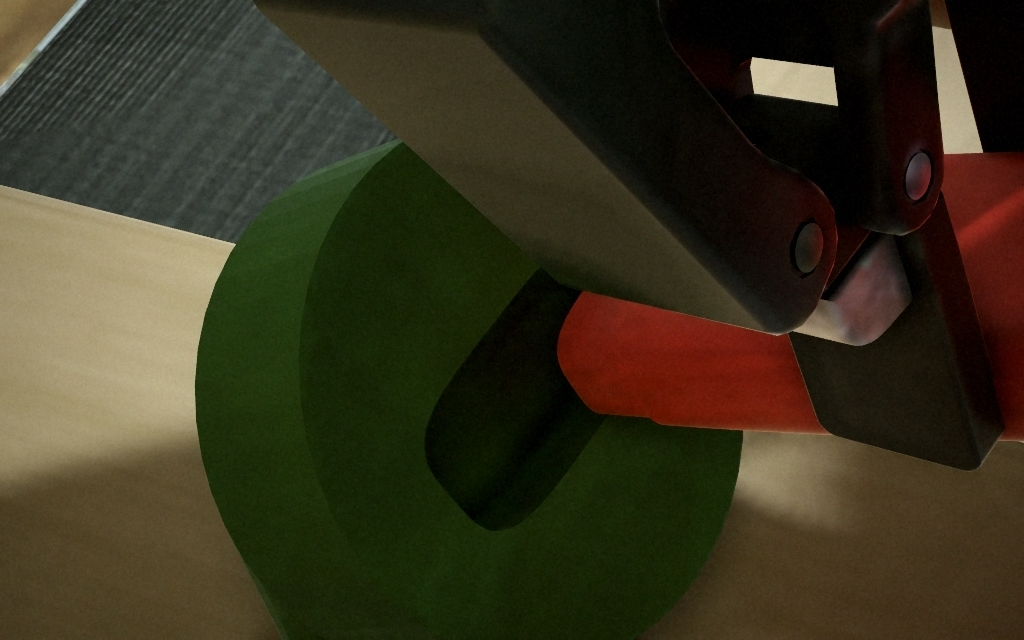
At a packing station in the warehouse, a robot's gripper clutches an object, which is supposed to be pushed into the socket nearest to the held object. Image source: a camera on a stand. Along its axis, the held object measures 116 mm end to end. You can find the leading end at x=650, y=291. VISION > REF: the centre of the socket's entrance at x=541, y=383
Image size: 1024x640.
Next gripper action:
Tilt the object's back end 9 deg toward the top of the picture, pivoting on its leading end. Shift the object 9.6 mm toward the bottom of the picture and 18.9 mm to the near side. Then push it straight in.
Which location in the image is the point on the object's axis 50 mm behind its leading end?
x=922, y=292
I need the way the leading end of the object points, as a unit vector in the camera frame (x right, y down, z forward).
[-0.63, -0.01, 0.78]
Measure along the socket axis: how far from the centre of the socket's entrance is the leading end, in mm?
5.1 mm
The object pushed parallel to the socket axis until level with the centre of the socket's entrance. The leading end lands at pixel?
x=627, y=296
